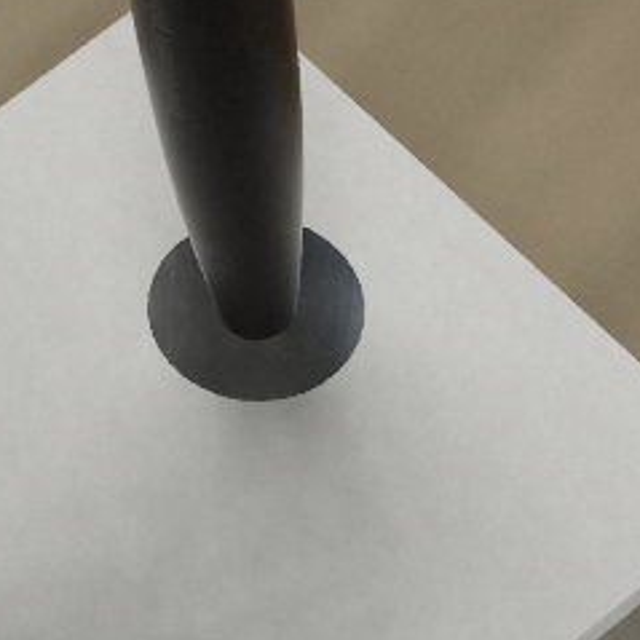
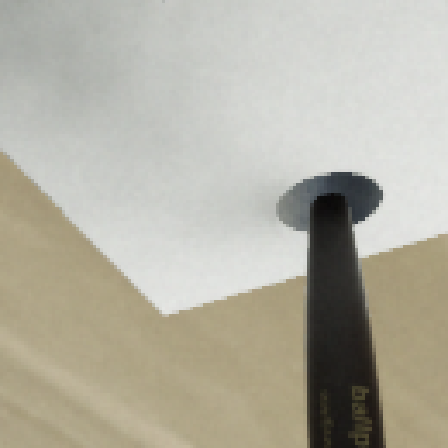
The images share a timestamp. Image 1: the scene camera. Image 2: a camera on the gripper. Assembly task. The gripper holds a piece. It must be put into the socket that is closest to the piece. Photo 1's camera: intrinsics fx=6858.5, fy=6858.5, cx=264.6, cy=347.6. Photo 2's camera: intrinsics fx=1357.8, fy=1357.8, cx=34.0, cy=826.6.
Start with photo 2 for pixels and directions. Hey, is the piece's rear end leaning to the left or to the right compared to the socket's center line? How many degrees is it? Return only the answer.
Right, 1°
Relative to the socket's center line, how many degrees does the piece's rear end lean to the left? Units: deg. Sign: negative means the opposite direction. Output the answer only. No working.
-1
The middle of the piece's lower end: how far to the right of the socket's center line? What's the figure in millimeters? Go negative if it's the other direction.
-0.1
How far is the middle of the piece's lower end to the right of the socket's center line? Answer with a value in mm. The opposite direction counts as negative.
-0.1
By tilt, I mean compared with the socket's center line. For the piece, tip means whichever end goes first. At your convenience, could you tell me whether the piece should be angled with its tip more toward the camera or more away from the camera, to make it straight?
Toward
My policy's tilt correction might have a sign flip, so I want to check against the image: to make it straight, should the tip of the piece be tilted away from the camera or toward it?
The tip should be tilted toward the camera.
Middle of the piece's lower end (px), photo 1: (257, 306)
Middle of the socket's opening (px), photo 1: (256, 308)
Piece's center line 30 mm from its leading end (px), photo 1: (221, 65)
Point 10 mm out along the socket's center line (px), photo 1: (261, 226)
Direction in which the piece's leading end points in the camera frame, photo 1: [0.07, 0.49, 0.87]
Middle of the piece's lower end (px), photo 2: (328, 206)
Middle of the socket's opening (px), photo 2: (329, 203)
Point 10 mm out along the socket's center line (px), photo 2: (332, 271)
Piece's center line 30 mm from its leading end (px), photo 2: (342, 400)
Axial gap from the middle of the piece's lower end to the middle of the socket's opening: 0.3 mm
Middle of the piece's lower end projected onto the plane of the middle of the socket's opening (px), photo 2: (328, 204)
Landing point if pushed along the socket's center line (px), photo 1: (257, 308)
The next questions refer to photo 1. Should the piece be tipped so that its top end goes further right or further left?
right
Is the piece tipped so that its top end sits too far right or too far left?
left
